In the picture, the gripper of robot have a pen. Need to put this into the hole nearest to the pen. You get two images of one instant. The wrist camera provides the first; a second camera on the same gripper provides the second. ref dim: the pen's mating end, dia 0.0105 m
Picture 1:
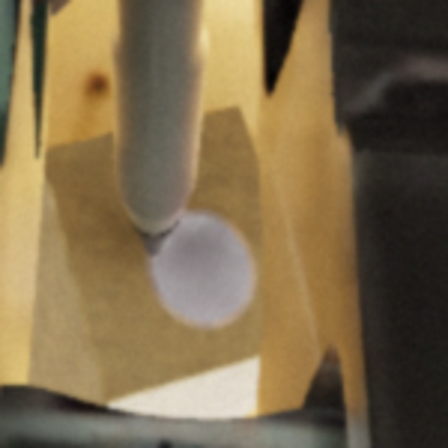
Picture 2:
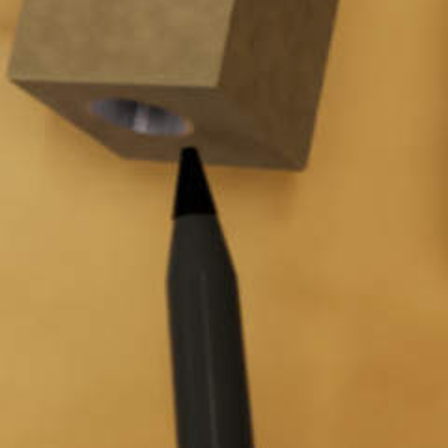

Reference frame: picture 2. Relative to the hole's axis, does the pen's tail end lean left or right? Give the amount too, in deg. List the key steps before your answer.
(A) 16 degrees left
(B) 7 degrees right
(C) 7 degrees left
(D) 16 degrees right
Leading end at (188, 148)
30 mm back along its center line: (207, 364)
If it were straight, that would be at (145, 360)
The difference has a component of 62.2 px right
At about 7.32 px/mm, that's 62.2 / 7.32 = 8.5 mm
Its tail end leans asin(8.5 / 30) = 16° that way, so its leading end points left
Answer: D
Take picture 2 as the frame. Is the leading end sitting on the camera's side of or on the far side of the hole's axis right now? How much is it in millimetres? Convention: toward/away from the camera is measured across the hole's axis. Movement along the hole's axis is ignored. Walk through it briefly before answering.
Picture 2: leading end at (188, 148), hole at (138, 117)
Picture 1: leading end at (153, 248), hole at (201, 267)
Let g be the gap along the axis, d the offset away from picture 2's camera, and s the offset to the right in picture 2
s ≈ 7.6 mm
In picture 2 it looks 2.6 mm out along the axis: 0.96 g + 0.29 d - 0.01 s = 2.6
In picture 1 it looks -2.6 mm out along the axis: 0.46 g + 0.78 d - 0.42 s = -2.6
Solving: g = 3.1 mm, d = -1.1 mm
Answer: 1.1 mm to the camera's side
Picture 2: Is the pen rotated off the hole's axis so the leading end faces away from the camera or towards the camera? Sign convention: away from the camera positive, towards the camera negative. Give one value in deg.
-2
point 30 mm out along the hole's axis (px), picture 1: (277, 173)
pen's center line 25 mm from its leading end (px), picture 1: (156, 148)
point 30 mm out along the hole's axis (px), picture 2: (94, 327)
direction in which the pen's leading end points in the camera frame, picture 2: [-0.09, -1.00, 0.04]
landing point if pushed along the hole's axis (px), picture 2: (193, 127)
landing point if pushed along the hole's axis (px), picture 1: (146, 257)
